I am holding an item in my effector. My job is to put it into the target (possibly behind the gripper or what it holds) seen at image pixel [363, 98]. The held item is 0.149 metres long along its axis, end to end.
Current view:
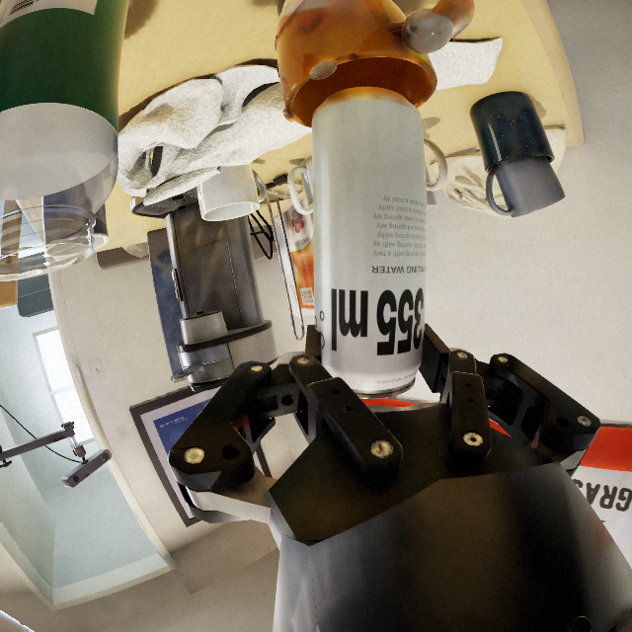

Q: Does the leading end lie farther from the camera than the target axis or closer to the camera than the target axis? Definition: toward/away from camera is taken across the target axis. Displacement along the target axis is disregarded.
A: Closer
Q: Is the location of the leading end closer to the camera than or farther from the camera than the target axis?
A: Closer
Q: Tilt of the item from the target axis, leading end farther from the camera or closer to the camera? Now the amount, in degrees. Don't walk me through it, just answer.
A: 0°
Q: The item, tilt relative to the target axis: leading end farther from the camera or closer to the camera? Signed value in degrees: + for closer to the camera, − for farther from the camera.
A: 0
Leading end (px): (365, 105)
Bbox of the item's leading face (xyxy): [321, 85, 409, 122]
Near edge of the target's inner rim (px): (350, 60)
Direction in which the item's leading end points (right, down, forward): [-0.01, -0.98, -0.20]
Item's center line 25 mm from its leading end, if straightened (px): (377, 145)
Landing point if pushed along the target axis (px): (362, 94)
